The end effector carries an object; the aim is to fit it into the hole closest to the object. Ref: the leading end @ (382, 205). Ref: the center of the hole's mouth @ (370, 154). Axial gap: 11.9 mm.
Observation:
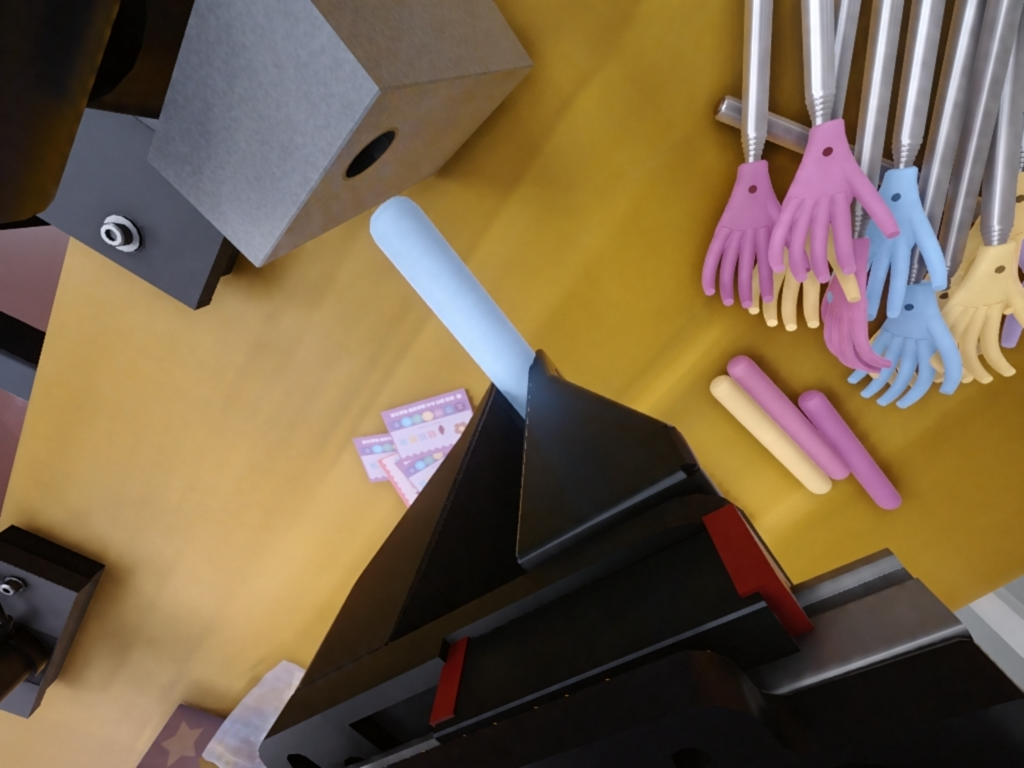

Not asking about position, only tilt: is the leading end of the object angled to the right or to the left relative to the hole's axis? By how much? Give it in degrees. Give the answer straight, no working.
Right, 1.5°
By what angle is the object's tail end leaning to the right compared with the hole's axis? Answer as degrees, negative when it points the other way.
-1.5
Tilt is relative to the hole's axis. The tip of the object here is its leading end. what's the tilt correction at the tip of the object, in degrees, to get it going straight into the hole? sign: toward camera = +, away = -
+3.2°
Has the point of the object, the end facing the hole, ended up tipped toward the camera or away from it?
Away from it
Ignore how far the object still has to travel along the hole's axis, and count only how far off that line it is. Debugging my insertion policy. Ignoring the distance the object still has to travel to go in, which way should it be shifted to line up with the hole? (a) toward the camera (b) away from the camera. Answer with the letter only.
b
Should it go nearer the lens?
No
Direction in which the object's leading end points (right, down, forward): [-0.62, -0.74, -0.26]
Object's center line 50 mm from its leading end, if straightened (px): (515, 360)
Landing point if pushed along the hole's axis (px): (344, 161)
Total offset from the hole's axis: 12.0 mm
